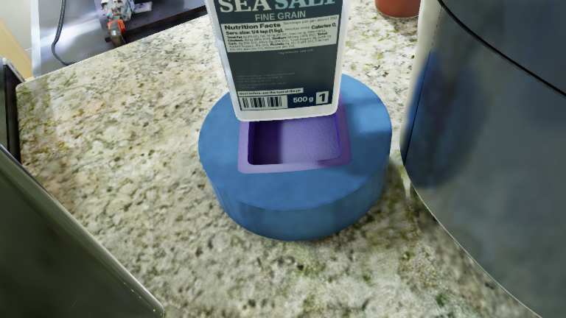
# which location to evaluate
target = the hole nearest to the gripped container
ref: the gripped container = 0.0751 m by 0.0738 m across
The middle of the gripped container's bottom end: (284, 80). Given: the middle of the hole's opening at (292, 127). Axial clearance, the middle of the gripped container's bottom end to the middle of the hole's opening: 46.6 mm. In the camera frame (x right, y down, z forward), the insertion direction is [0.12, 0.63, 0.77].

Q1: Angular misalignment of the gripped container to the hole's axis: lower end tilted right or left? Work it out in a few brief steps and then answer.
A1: Lower end at (284, 80)
50 mm back along its center line: (280, 31)
If it were straight, that would be at (275, 21)
The difference has a component of 3.9 px right
At about 1.53 px/mm, that's 3.9 / 1.53 = 2.5 mm
Its top leans asin(2.5 / 50) = 3° that way, so its lower end points left
So: Left

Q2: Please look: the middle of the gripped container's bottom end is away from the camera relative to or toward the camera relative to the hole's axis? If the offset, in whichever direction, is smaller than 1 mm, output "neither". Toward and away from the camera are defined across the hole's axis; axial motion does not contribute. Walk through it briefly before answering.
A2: Lower end at (284, 80), hole at (292, 127)
Gap along the axis ≈ 46.6 mm
Pushed straight in, it lands at (290, 123)
Its miss has a component of 4.4 px away from the camera
Scale that way ≈ 0.85 px/mm
Offset = 4.4 / 0.85 = 5.2 mm
So: Away

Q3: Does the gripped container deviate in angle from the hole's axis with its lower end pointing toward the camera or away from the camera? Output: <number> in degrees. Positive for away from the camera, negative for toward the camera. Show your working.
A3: If it were straight, the gripped container would be seen about 51° from end-on
It's seen about 38° from end-on
Its top leans 51 - 38 = 13° toward the camera, so its lower end points away from the camera
So: 13

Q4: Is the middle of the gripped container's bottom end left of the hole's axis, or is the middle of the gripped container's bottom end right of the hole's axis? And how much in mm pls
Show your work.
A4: Lower end at (284, 80), hole at (292, 127)
Gap along the axis ≈ 46.6 mm
Pushed straight in, it lands at (290, 123)
Its miss has a component of 1.6 px left
Scale that way ≈ 1.19 px/mm
Offset = 1.6 / 1.19 = 1.3 mm
So: Left, 1.3 mm

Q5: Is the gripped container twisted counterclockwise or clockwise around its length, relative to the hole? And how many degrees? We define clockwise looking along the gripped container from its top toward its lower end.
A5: Counterclockwise, 2°
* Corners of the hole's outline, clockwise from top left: (250, 101), (333, 92), (342, 158), (246, 166)
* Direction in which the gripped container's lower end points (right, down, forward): [0.05, 0.46, 0.89]
